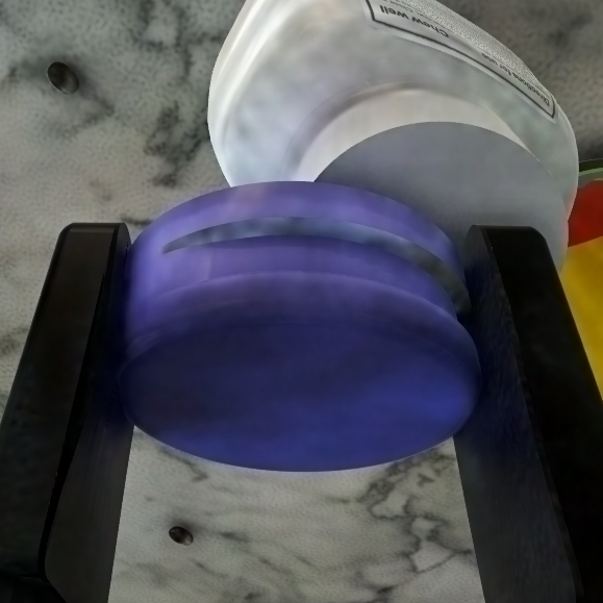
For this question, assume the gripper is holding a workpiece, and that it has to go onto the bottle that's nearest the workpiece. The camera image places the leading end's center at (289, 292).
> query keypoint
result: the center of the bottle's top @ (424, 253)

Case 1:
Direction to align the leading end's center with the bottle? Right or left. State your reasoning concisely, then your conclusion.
Leading end at (289, 292), bottle at (424, 253)
Gap along the axis ≈ 11.6 mm
Pushed straight on, it lands at (290, 247)
Its miss has a component of 131.5 px left
Scale that way ≈ 7.77 px/mm
Offset = 131.5 / 7.77 = 16.9 mm
=> Right
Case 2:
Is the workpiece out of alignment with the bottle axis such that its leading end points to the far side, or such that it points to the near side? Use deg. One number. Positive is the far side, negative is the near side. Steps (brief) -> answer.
If it were straight, the workpiece would be seen about 31° from end-on
It's seen about 57° from end-on
Its tail end leans 57 - 31 = 26° to the far side, so its leading end points to the near side
=> -26
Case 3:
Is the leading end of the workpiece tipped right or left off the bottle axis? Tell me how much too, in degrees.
3° right
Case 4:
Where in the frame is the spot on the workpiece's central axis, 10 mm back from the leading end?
(290, 368)
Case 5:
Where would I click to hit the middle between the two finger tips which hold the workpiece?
(289, 268)
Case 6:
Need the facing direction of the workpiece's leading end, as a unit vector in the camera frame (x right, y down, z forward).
[0.07, -0.80, 0.60]
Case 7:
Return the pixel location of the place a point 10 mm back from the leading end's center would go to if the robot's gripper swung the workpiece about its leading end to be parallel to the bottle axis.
(288, 340)
